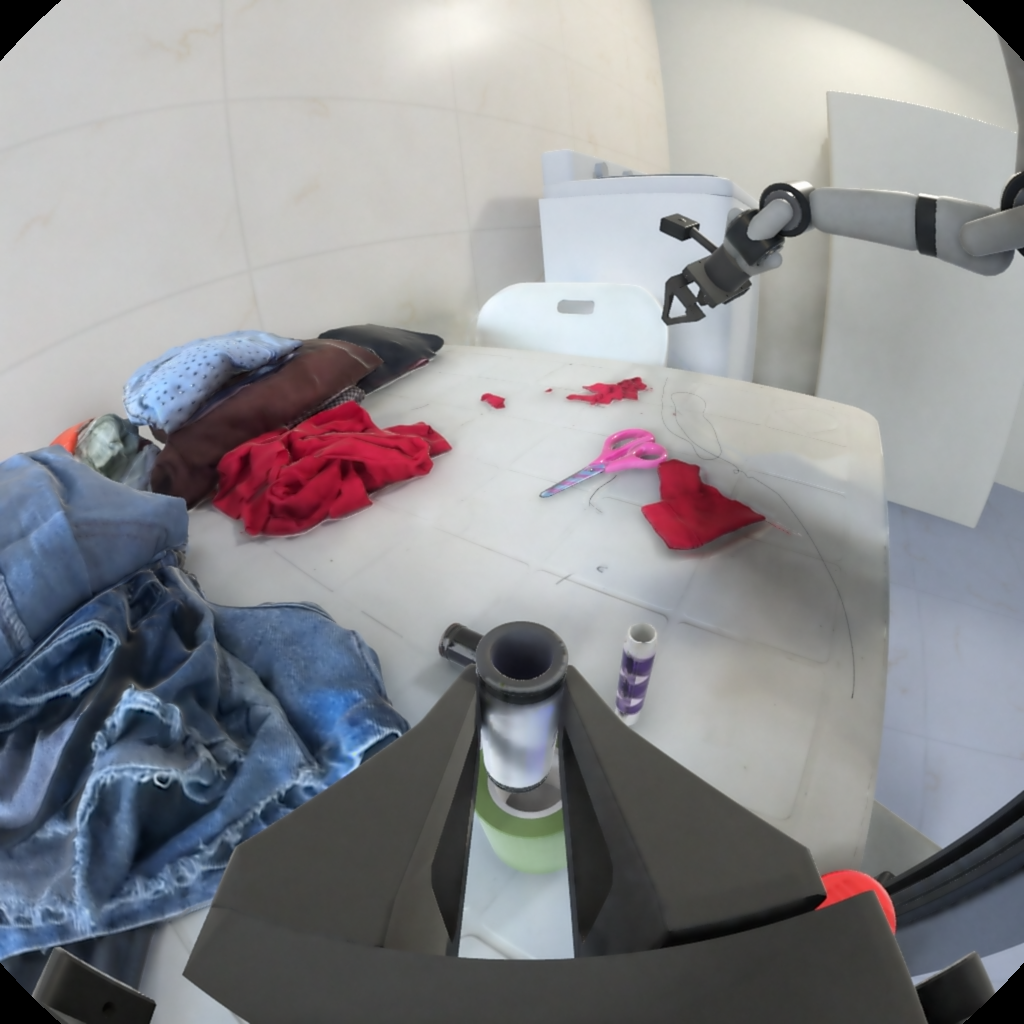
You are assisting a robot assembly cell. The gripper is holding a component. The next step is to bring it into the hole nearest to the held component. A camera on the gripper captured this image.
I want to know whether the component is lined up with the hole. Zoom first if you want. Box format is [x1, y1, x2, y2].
[400, 570, 640, 810]
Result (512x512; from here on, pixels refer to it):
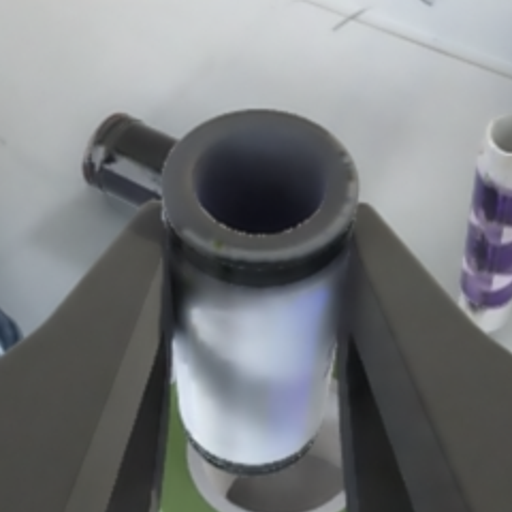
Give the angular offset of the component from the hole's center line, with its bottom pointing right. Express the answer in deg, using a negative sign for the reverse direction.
-5.2
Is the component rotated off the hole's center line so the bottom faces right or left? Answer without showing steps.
Left
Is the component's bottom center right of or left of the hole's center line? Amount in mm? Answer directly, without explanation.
Left, 3.3 mm
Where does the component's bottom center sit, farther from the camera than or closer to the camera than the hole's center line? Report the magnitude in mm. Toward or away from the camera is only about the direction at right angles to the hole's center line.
Farther, 4.5 mm
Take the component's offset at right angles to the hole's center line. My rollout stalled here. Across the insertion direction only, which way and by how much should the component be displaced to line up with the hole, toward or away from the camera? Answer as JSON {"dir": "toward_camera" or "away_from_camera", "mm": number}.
{"dir": "toward_camera", "mm": 4.5}
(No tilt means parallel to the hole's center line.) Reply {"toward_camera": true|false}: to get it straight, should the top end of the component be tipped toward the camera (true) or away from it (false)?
{"toward_camera": false}
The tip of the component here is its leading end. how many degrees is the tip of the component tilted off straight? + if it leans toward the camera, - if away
-2.1°
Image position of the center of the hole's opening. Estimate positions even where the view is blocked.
[281, 445]
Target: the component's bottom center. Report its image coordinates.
[252, 416]
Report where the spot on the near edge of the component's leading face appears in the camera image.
[261, 477]
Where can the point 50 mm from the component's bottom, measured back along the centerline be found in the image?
[259, 219]
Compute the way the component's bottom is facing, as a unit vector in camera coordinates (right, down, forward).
[0.00, 0.82, 0.57]
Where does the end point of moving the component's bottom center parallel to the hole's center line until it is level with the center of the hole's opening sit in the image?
[253, 422]
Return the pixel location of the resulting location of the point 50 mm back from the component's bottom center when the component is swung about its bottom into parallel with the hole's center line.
[213, 211]
